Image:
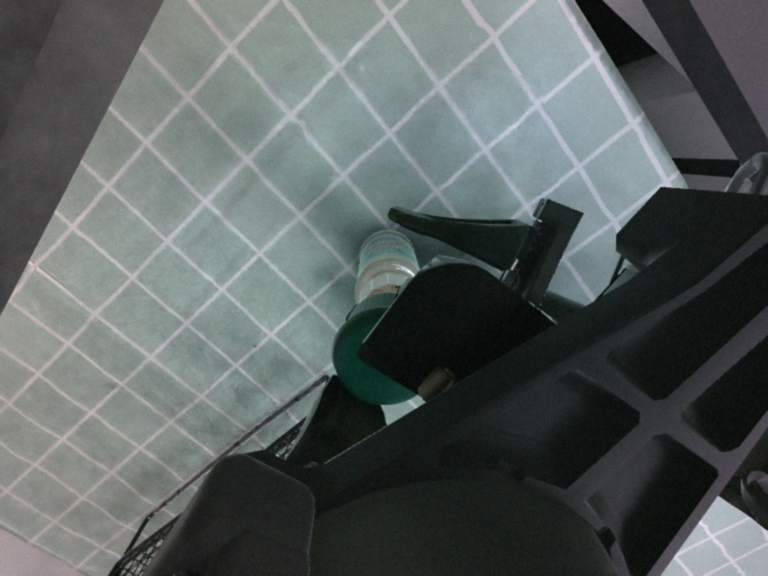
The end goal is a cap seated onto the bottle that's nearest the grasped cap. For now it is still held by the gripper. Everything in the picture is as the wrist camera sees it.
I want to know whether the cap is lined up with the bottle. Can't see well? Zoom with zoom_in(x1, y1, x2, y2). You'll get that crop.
zoom_in(310, 230, 450, 370)
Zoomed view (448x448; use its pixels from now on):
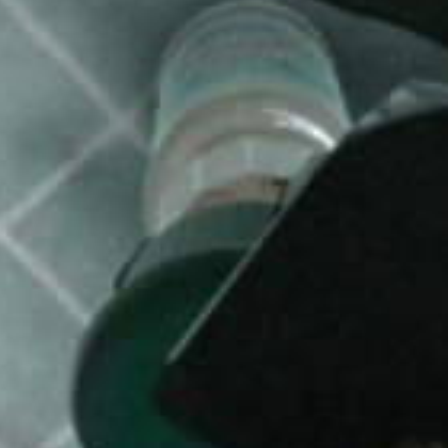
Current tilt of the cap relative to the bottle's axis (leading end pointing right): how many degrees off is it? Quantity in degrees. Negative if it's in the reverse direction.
4
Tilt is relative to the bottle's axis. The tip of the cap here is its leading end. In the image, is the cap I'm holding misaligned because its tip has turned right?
Yes
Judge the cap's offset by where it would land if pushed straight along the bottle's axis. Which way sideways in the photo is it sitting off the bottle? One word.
left
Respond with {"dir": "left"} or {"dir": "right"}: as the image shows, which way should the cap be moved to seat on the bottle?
{"dir": "right"}
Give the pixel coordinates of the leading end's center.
(251, 327)
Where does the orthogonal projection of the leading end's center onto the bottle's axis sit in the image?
(268, 340)
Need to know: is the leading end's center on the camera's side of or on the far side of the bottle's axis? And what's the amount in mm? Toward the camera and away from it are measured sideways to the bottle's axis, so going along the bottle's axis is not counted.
camera's side, 2.0 mm
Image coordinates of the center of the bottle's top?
(262, 271)
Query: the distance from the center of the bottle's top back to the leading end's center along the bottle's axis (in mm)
21.2 mm
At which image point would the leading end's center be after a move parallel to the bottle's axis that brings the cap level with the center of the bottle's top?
(246, 258)
